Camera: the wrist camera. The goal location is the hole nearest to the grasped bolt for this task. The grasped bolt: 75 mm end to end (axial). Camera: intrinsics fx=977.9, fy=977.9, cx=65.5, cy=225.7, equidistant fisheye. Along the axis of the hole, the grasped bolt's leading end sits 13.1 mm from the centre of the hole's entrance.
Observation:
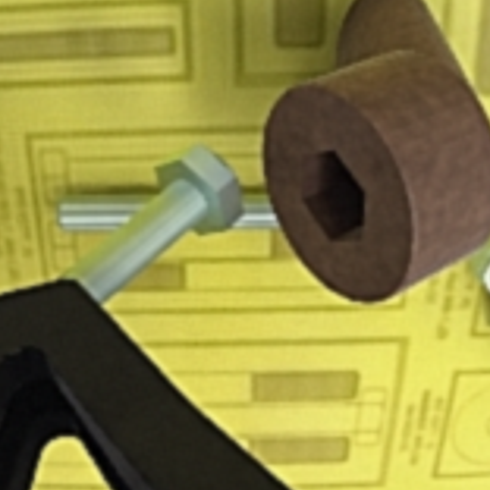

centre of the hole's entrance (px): (332, 196)
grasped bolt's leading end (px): (212, 179)
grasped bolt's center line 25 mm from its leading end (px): (98, 276)
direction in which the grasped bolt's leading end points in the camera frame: [0.71, -0.57, 0.40]
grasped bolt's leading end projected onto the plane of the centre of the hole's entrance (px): (278, 153)
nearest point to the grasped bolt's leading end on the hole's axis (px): (264, 226)
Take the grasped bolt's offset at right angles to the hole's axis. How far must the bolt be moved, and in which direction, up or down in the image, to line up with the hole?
9.4 mm down
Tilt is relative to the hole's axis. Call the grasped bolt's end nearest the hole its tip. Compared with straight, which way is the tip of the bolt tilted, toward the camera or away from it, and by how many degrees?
Away from the camera, 4°
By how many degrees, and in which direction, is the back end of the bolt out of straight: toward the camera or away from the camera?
4°, toward the camera
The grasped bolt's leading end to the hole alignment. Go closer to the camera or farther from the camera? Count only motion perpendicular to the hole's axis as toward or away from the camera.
closer
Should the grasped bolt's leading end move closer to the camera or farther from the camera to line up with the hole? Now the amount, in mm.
closer, 9.2 mm
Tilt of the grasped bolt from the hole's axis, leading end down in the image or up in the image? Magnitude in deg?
up, 16 degrees
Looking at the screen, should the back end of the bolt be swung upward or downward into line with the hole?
upward
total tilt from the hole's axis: 17 degrees
